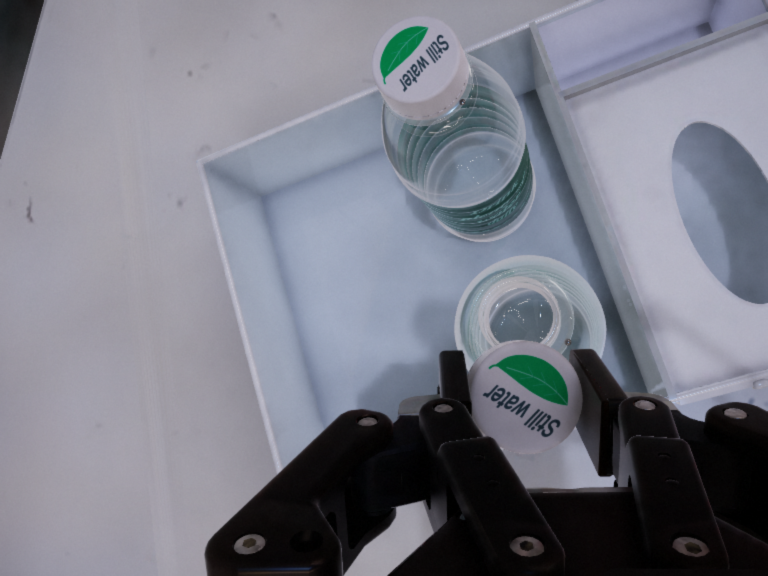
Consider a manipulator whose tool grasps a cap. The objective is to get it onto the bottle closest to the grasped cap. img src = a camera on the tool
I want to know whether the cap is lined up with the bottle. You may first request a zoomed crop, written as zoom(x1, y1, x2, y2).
zoom(310, 220, 660, 570)
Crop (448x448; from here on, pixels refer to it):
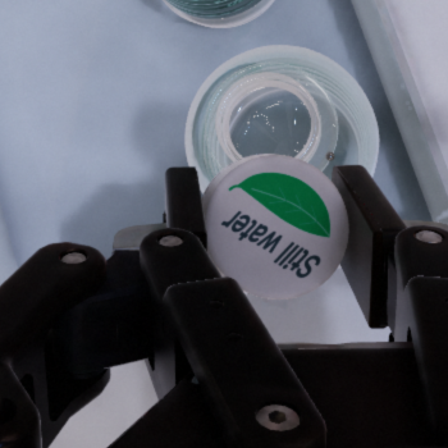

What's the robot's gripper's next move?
Swing the cap's upper end 12° to the left, pivoting on its lower end. Move the cap 24.5 mm toward the top of the picture. Then guide it straight on.
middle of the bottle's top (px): (266, 122)
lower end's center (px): (266, 223)
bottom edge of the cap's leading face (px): (268, 293)
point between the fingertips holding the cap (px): (263, 206)
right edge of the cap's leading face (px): (336, 223)
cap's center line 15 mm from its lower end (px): (277, 226)
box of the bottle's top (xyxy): [214, 71, 319, 173]
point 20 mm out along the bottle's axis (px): (260, 115)
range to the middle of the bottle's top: 21.8 cm

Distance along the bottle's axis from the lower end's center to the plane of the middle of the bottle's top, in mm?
Hard to tell from nearly end-on: roughly 0 to 21 mm. A side view would settle it.
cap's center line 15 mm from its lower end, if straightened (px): (262, 225)
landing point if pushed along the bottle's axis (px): (268, 222)
